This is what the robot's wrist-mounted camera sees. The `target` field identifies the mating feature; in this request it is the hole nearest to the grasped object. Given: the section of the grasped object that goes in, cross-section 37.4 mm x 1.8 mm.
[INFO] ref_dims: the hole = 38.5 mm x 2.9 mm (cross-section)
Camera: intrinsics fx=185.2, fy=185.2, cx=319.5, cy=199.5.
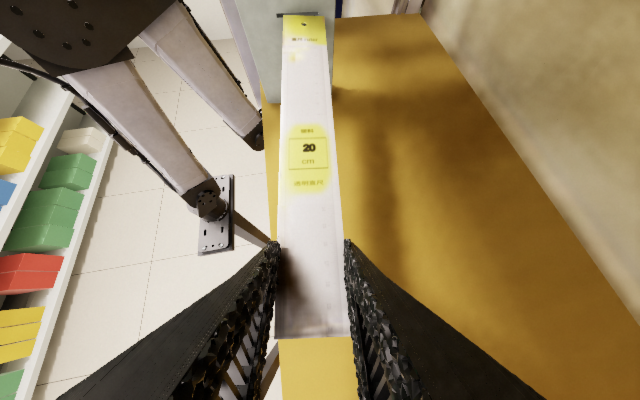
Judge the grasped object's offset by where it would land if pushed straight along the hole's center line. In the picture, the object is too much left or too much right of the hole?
Too much right

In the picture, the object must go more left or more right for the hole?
More left

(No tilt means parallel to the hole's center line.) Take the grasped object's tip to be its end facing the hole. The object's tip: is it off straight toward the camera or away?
Toward, by 3.9°.

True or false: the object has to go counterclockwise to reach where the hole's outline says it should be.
True.

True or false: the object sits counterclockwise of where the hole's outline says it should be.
False.

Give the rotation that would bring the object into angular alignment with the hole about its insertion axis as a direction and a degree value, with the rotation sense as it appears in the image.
anticlockwise 3.4 deg
